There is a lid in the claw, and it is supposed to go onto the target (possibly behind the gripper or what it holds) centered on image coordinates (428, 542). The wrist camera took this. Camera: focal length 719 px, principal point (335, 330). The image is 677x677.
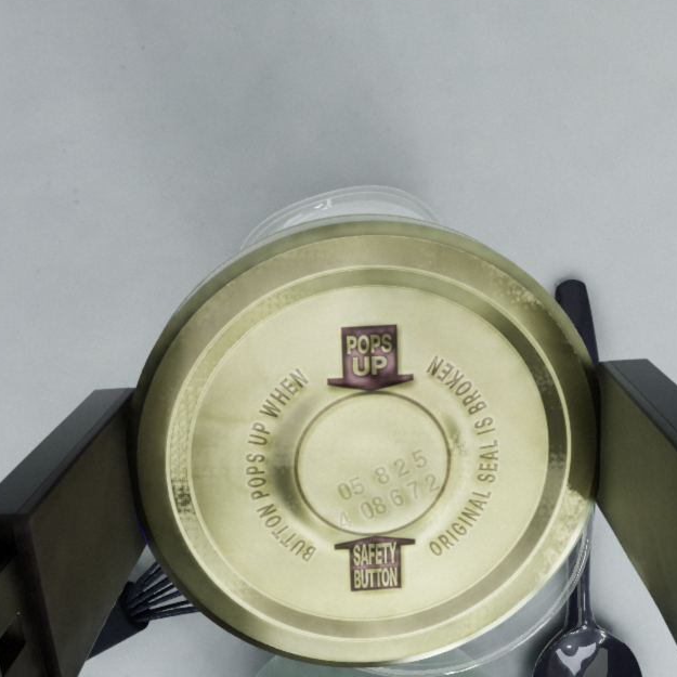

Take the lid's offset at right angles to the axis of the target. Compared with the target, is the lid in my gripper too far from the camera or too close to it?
It's too close to the camera.
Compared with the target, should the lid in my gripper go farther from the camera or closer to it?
It should go farther from the camera.
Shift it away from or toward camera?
Away
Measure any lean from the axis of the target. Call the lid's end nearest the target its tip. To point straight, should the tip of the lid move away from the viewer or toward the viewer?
toward
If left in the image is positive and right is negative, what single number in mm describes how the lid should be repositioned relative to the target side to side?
-5.3 mm
